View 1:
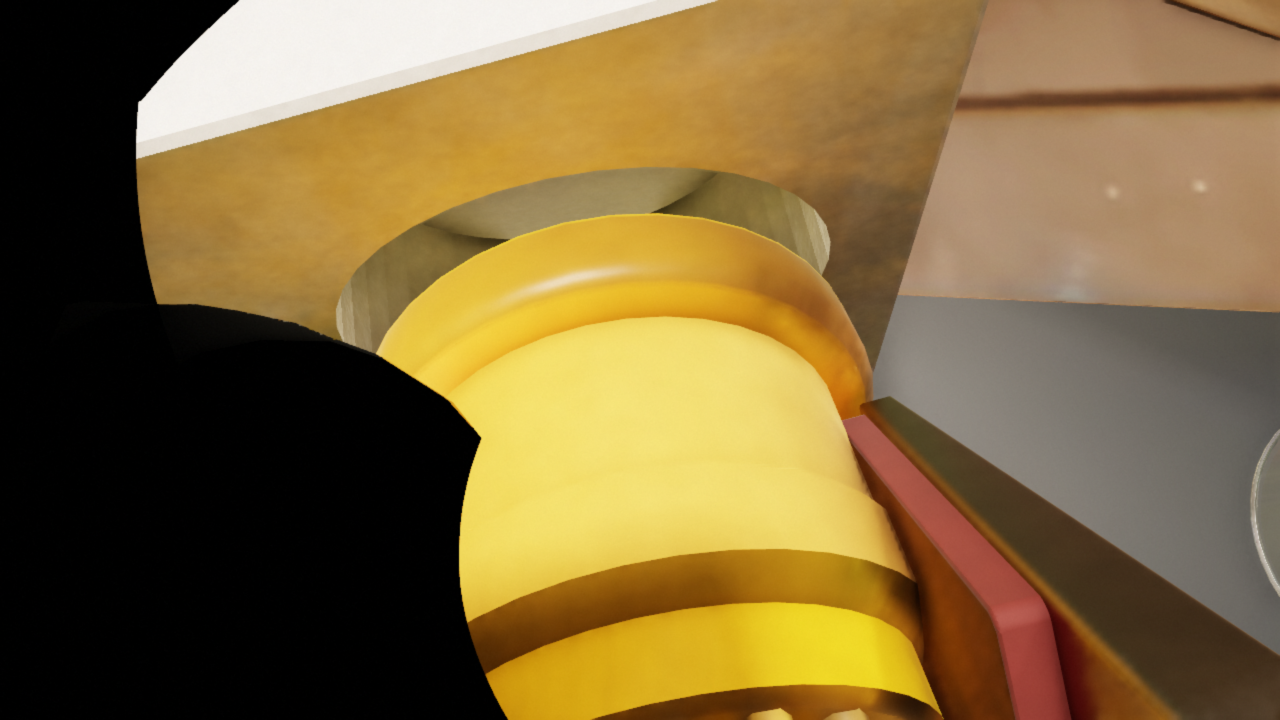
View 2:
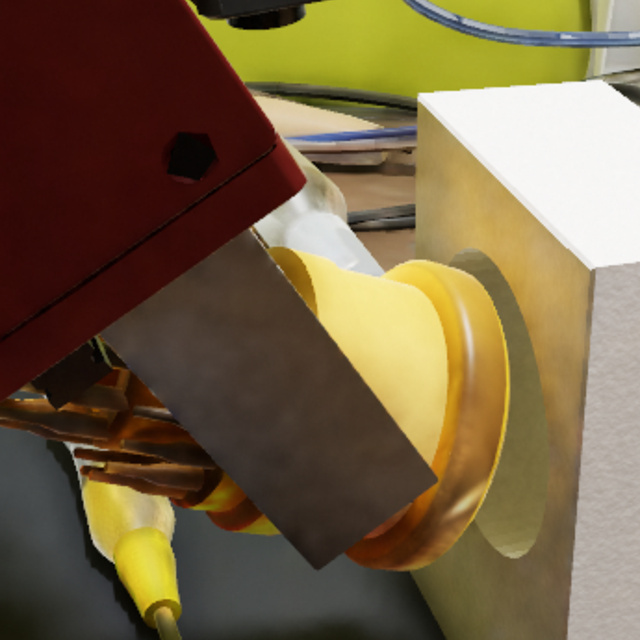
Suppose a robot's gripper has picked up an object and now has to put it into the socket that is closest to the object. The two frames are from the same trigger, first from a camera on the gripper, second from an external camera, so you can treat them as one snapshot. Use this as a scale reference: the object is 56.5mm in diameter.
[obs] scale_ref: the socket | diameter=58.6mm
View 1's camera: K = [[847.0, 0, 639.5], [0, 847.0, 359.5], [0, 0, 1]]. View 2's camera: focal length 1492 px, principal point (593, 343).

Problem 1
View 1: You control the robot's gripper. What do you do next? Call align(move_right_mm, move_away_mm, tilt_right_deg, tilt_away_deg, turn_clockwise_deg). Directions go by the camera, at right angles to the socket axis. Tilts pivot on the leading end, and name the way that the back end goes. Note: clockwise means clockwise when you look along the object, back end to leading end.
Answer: align(-0.9, -0.9, 0, 22, 0)
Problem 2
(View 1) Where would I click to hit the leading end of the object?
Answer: (615, 397)
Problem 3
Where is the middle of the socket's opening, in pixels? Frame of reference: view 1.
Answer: (591, 308)
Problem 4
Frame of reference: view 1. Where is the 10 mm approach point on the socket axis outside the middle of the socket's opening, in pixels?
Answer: (605, 384)
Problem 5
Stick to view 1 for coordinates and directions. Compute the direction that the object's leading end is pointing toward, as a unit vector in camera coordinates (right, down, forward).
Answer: [-0.16, -0.72, 0.67]
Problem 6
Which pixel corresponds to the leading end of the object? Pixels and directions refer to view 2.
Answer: (430, 418)
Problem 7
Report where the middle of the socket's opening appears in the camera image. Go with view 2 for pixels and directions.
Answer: (486, 403)
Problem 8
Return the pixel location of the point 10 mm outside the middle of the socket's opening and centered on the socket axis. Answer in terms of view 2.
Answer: (436, 411)
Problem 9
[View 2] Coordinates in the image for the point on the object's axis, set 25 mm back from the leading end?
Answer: (308, 397)
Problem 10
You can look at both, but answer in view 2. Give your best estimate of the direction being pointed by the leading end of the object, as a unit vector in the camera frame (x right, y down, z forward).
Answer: [0.79, 0.18, 0.58]
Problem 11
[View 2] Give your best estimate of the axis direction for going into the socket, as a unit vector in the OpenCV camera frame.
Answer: [0.91, -0.14, 0.40]
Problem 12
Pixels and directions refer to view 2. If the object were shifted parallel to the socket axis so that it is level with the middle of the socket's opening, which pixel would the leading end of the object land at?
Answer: (488, 409)
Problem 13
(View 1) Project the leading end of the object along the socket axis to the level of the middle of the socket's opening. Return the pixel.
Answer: (598, 310)
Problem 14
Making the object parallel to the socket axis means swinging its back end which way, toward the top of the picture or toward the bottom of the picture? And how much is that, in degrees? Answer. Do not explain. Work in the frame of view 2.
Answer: 17° down
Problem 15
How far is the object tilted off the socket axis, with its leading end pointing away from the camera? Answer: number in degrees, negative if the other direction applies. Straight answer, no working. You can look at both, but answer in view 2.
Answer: 15
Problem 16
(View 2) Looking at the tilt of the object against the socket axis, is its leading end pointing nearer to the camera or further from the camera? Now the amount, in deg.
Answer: 15° further
